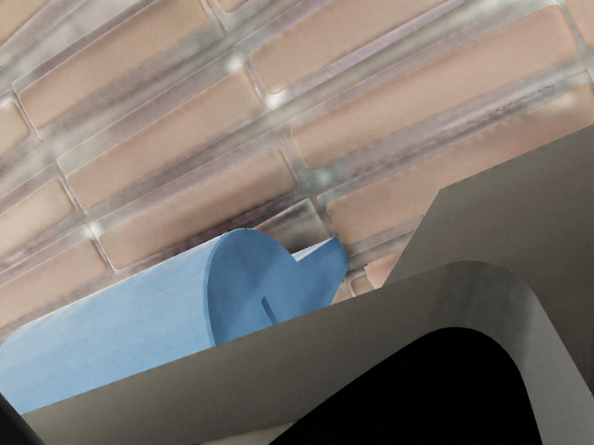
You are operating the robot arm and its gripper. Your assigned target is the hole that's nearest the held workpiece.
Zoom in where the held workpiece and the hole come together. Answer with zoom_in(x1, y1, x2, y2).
zoom_in(170, 205, 410, 445)
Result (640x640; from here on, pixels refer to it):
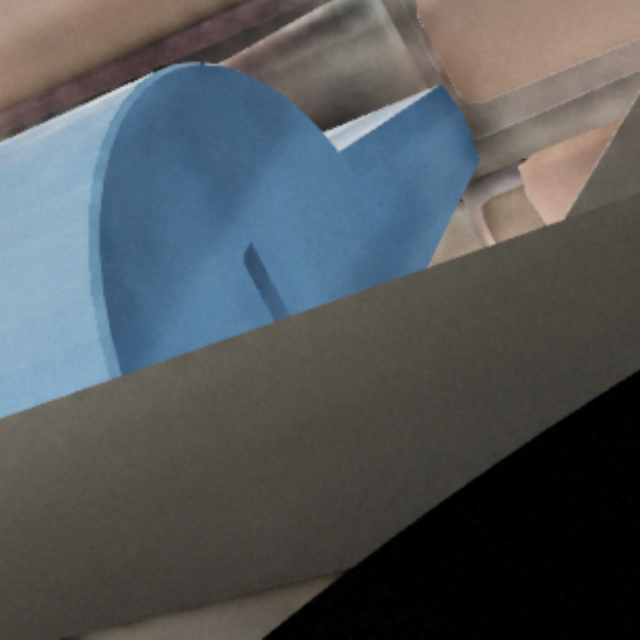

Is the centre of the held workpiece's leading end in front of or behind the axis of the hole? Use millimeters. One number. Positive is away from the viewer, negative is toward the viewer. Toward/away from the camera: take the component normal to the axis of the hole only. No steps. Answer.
-2.0

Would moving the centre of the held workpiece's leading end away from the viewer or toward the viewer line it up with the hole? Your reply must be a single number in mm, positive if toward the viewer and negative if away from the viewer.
-2.0

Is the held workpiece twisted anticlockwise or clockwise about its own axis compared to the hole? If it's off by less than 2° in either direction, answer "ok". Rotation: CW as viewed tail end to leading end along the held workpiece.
Anticlockwise

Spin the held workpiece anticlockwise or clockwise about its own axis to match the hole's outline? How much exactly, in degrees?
Clockwise, 12°

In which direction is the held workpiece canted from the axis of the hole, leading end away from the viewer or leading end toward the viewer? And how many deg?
Away, 6°

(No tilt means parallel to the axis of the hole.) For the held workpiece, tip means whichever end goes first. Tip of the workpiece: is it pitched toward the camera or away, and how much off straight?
Away, 6°

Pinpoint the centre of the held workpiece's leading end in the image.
(555, 239)

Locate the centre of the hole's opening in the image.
(288, 330)

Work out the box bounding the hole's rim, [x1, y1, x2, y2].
[244, 244, 337, 409]

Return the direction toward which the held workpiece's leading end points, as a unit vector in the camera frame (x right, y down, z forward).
[-0.77, 0.35, 0.54]

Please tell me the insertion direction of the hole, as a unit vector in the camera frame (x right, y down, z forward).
[-0.82, 0.36, 0.44]

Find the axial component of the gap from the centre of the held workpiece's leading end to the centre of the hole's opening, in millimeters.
22.8 mm

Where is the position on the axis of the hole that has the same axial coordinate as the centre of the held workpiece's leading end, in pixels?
(564, 231)

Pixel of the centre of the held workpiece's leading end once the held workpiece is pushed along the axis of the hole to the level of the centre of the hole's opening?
(276, 338)
